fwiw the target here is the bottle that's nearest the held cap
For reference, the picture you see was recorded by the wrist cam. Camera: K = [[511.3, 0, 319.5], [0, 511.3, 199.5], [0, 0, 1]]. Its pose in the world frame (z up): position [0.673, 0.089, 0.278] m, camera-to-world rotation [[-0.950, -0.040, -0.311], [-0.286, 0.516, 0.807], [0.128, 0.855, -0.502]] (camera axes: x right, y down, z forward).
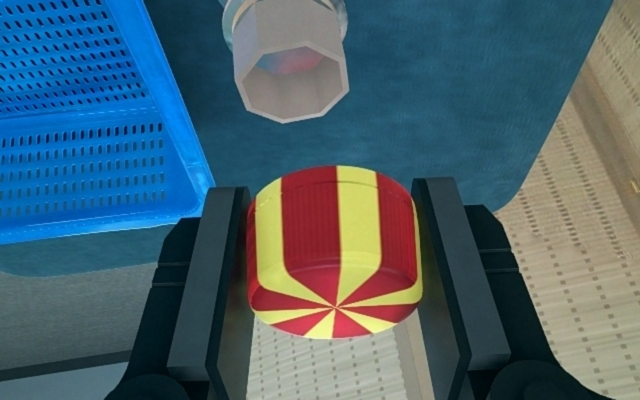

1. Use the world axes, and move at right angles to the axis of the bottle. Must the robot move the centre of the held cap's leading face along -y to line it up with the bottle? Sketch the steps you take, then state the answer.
Move right ≈ -3.6 mm, along [-0.93, -0.36, 0.00]
Move farther from the camera ≈ 0.1 mm, along [-0.36, 0.93, 0.00]
y: -3.6 × -0.36 + 0.1 × 0.93 = 1.4 mm
Answer: no
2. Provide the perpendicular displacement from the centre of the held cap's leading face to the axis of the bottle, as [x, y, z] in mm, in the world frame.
[3.3, 1.4, 0.0]
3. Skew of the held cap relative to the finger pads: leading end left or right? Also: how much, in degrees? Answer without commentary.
0°
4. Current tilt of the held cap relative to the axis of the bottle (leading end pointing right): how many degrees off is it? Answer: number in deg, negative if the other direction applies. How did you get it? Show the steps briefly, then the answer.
Leading end at (331,220)
10 mm back along its center line: (333,266)
If it were straight, that would be at (339,269)
The difference has a component of 5.1 px left
At about 5.6 px/mm, that's 5.1 / 5.6 = 0.9 mm
Its back end leans asin(0.9 / 10) = 5° that way, so its leading end points right
Answer: 5
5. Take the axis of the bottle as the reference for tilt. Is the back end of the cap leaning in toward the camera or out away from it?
toward
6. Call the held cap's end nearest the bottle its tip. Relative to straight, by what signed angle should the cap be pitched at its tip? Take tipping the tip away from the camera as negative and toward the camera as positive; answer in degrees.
+8°
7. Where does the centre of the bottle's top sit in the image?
(293,85)
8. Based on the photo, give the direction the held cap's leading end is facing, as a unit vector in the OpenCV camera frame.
[-0.03, -0.79, 0.62]
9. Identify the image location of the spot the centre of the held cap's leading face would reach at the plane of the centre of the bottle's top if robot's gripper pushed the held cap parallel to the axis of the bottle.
(309,83)
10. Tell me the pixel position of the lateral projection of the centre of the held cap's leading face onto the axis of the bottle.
(312,223)
